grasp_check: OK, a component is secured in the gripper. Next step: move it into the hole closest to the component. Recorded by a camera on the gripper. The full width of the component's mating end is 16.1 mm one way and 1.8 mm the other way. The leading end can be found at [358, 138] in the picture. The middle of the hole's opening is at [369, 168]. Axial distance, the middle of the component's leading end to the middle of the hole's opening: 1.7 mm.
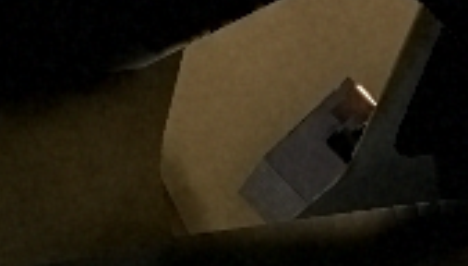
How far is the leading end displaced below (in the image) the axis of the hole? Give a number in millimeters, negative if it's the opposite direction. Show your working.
Leading end at [358, 138], hole at [369, 168]
Gap along the axis ≈ 1.7 mm
Pushed straight in, it lands at [357, 140]
Its miss has a component of 28.0 px up in the image
Scale that way ≈ 5.09 px/mm
Offset = 28.0 / 5.09 = 5.5 mm
Final answer: -5.5
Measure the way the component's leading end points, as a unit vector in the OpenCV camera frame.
[-0.12, 0.18, 0.98]
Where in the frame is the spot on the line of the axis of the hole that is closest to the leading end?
[370, 167]
